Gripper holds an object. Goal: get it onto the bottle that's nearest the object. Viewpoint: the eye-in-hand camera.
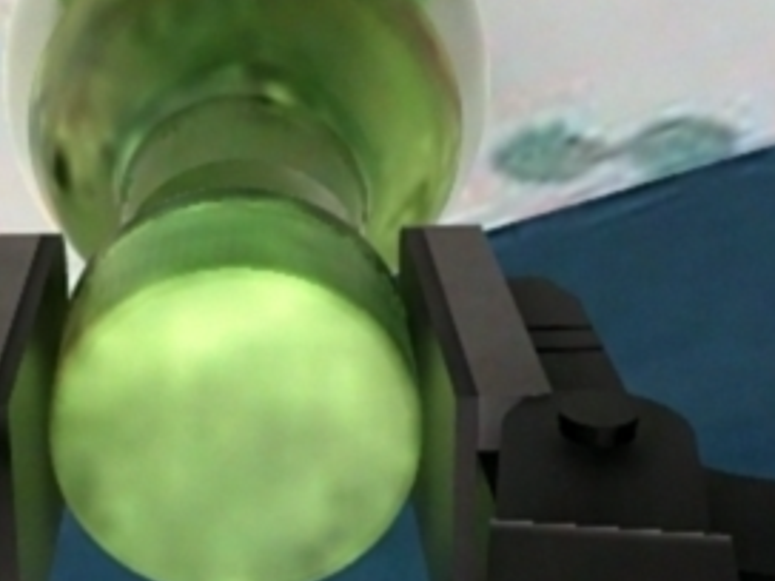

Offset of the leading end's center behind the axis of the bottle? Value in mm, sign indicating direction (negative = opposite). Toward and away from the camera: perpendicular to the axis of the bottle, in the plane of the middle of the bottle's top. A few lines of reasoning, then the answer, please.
Leading end at [236, 348], bottle at [241, 276]
Gap along the axis ≈ 22.3 mm
Pushed straight on, it lands at [239, 240]
Its miss has a component of 35.6 px toward the viewer
Scale that way ≈ 9.1 px/mm
Offset = 35.6 / 9.1 = 3.9 mm
So: -3.9
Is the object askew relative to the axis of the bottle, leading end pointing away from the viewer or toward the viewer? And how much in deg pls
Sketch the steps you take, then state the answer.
If it were straight, the object would be seen about 28° from end-on
It's seen about 25° from end-on
Its back end leans 28 - 25 = 3° toward the viewer, so its leading end points away from the viewer
So: 3° away
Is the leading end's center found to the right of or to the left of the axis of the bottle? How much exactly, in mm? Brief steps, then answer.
Leading end at [236, 348], bottle at [241, 276]
Gap along the axis ≈ 22.3 mm
Pushed straight on, it lands at [239, 240]
Its miss has a component of 2.8 px to the left
Scale that way ≈ 10.06 px/mm
Offset = 2.8 / 10.06 = 0.3 mm
So: 0.3 mm left
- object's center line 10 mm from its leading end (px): [235, 401]
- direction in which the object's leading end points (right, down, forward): [0.01, -0.31, 0.95]
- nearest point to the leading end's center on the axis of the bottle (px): [238, 388]
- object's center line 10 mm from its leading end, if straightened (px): [234, 407]
